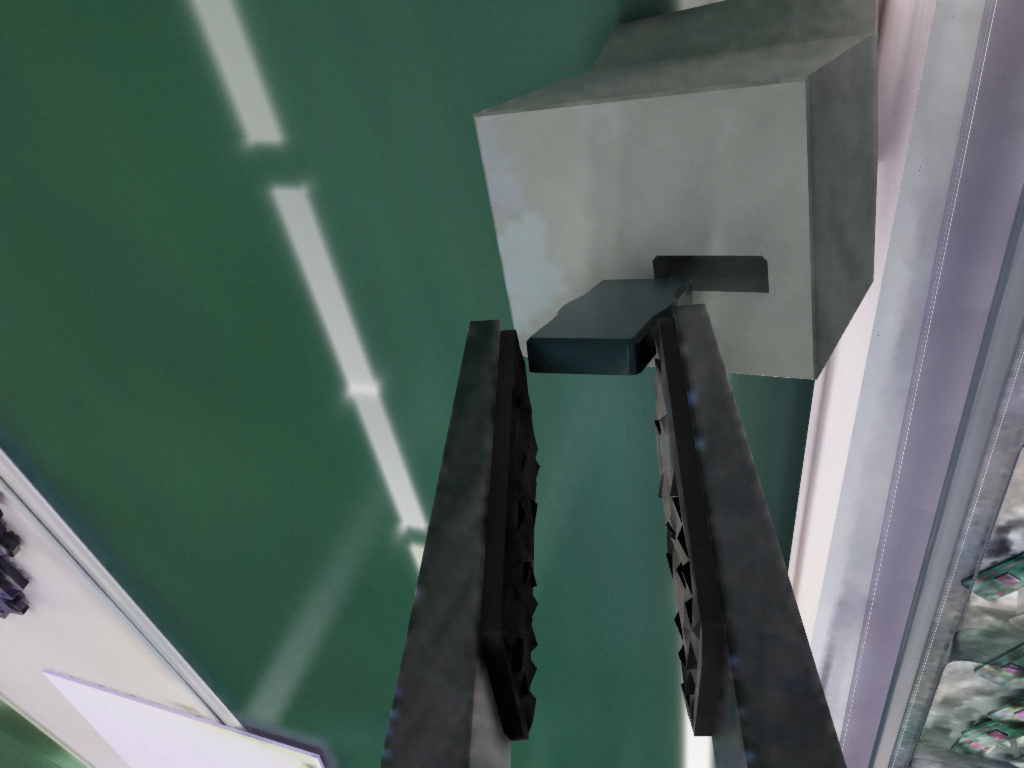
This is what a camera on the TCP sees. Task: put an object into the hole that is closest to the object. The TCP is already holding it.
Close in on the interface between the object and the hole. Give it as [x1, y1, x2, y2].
[460, 130, 830, 500]
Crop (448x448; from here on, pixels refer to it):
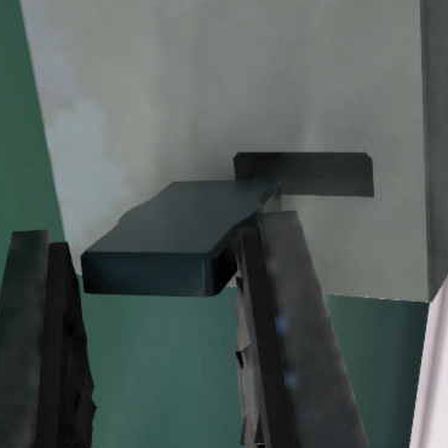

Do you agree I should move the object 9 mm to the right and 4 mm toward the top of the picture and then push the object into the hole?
No. Tilt the object's back end 8 degrees to the left and 8 degrees toward the bottom of the picture, pivoting on its leading end. Then make that move, and guide it straight in.

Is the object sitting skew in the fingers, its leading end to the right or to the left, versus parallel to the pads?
Right
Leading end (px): x=226, y=195
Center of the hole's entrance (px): x=301, y=173
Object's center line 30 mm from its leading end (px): x=153, y=265
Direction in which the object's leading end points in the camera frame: [0.40, -0.34, 0.85]
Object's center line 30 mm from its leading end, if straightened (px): x=116, y=293
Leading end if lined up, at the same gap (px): x=290, y=184
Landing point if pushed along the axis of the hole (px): x=237, y=185
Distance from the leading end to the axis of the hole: 9 mm
